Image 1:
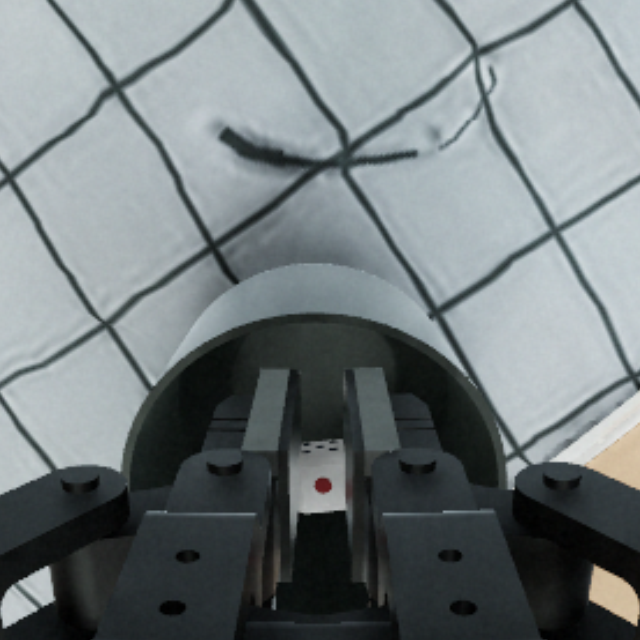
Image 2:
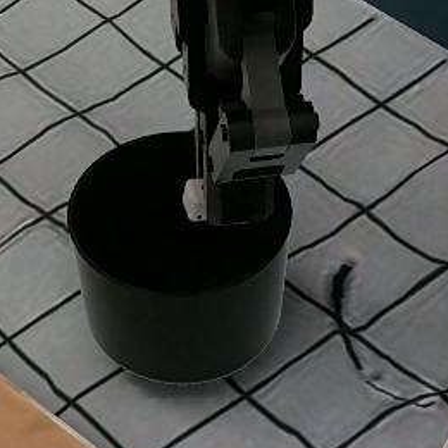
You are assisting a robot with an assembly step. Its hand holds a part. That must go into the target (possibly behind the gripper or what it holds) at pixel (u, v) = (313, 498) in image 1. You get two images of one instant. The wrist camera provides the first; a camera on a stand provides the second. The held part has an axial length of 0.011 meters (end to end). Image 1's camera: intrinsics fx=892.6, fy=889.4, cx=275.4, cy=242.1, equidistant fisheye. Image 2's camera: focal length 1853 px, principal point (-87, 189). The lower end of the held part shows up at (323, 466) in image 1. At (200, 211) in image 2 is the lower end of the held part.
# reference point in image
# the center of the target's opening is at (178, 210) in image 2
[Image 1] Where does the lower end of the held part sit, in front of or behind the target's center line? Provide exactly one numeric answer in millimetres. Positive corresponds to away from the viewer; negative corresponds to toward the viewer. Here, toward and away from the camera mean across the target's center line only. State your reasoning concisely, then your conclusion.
Image 1: leading end at (323, 466), target at (313, 498)
Image 2: leading end at (200, 211), target at (178, 210)
Let g be the gap along the axis, d the offset away from image 1's camera, and s the offset to the right in image 1
s ≈ 2.0 mm
In image 1 it looks -6.0 mm out along the axis: 0.48 g + 0.88 d - 0.01 s = -6.0
In image 2 it looks -0.3 mm out along the axis: 0.67 g - 0.09 d - 0.74 s = -0.3
Solving: g = 0.8 mm, d = -7.2 mm
=> -7.2
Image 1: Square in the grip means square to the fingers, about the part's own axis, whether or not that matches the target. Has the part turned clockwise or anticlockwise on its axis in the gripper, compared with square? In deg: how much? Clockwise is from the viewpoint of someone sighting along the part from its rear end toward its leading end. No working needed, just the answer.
Anticlockwise, 6°
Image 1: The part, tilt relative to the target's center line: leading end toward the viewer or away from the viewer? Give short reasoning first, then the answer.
If it were straight, the part would be seen about 27° from end-on
It's seen about 18° from end-on
Its rear end leans 27 - 18 = 9° toward the viewer, so its leading end points away from the viewer
=> Away
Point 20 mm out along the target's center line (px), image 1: (313, 553)
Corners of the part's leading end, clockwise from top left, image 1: (291, 442), (349, 435), (355, 490), (298, 496)
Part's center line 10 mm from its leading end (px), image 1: (323, 483)
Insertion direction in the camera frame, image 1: [0.04, -0.22, 0.98]
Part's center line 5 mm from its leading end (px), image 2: (203, 200)
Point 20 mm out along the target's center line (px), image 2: (176, 170)
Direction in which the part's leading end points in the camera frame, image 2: [-0.03, 0.70, 0.71]
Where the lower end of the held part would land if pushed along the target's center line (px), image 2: (200, 212)
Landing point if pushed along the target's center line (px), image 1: (323, 464)
